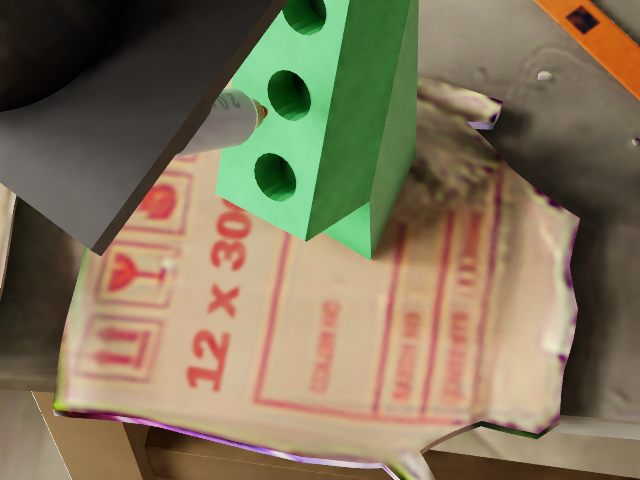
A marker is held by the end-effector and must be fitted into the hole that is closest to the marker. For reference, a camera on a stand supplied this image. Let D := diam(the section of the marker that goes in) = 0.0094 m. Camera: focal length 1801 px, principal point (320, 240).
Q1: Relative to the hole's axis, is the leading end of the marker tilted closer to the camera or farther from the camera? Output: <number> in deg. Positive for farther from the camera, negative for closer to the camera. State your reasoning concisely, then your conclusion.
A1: Leading end at (265, 111)
20 mm back along its center line: (229, 117)
If it were straight, that would be at (221, 134)
The difference has a component of 13.4 px closer to the camera
At about 2.68 px/mm, that's 13.4 / 2.68 = 5.0 mm
Its tail end leans asin(5.0 / 20) = 14° that way, so its leading end points farther from the camera
Answer: +14
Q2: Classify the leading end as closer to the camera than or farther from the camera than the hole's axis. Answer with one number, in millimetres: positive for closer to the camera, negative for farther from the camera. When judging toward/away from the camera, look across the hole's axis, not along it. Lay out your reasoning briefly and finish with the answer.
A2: Leading end at (265, 111), hole at (289, 95)
Gap along the axis ≈ 10.0 mm
Pushed straight in, it lands at (286, 100)
Its miss has a component of 4.7 px farther from the camera
Scale that way ≈ 2.65 px/mm
Offset = 4.7 / 2.65 = 1.8 mm
Answer: -1.8
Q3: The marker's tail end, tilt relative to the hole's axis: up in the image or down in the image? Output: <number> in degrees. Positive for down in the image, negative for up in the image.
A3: -9
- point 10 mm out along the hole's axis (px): (268, 106)
